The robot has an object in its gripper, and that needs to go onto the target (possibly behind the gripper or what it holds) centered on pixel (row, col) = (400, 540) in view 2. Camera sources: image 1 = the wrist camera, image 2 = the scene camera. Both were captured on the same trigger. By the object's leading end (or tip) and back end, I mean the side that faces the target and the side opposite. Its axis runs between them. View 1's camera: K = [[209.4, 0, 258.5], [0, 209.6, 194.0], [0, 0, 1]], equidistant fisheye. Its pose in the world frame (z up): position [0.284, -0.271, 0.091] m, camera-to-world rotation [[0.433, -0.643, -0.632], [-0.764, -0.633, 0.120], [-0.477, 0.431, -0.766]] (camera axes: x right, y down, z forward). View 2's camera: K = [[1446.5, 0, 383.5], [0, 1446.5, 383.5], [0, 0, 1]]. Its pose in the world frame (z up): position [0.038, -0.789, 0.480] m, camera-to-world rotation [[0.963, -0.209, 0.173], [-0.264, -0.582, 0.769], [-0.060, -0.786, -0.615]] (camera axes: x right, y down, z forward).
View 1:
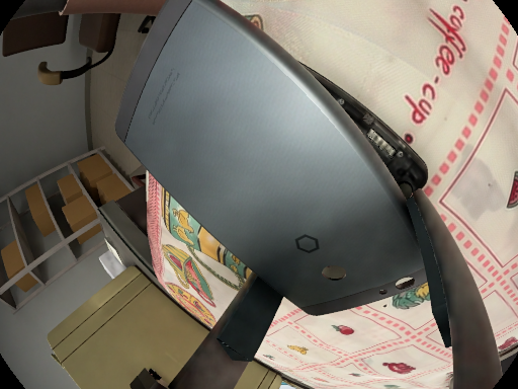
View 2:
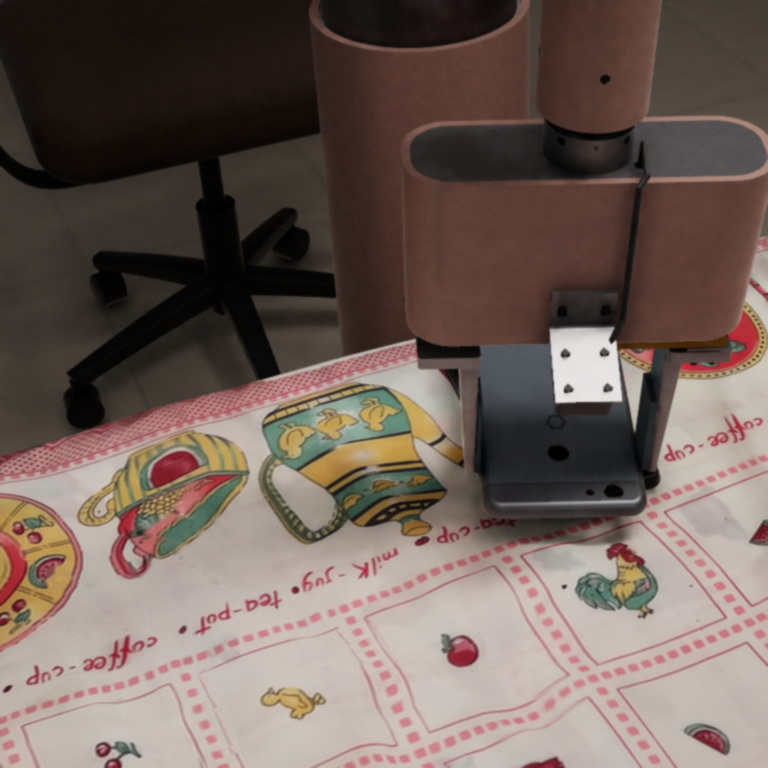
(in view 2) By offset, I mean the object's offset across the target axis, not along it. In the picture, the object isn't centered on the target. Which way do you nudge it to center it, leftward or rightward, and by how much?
Leftward, 4.6 mm
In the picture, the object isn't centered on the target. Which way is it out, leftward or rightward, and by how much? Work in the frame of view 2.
Rightward, 4.6 mm
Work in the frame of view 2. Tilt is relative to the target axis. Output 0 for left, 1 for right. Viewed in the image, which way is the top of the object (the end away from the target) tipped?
1
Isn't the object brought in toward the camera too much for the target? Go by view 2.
Yes
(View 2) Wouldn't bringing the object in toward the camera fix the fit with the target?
No
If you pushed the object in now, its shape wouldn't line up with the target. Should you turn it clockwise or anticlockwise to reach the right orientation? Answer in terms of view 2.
Turn it anticlockwise.
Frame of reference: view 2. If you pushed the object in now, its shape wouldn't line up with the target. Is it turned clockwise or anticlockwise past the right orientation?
It's turned clockwise past it.
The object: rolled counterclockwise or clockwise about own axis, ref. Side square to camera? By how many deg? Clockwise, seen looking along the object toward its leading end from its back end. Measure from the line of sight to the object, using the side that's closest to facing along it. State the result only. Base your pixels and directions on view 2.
counterclockwise, 10.8°
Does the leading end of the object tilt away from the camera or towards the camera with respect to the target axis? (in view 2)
away
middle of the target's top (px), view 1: (253, 129)
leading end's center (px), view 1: (270, 192)
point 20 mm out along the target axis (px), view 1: (227, 139)
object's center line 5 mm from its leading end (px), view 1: (266, 199)
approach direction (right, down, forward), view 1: [0.48, -0.43, 0.77]
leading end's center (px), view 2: (549, 397)
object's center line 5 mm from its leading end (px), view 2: (550, 390)
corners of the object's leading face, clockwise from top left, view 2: (462, 294), (606, 291), (648, 516), (482, 519)
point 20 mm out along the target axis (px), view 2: (540, 369)
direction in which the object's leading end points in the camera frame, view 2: [0.00, 0.69, 0.73]
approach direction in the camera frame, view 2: [0.06, 0.79, 0.62]
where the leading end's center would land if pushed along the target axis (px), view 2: (548, 432)
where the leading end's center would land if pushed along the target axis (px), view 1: (292, 171)
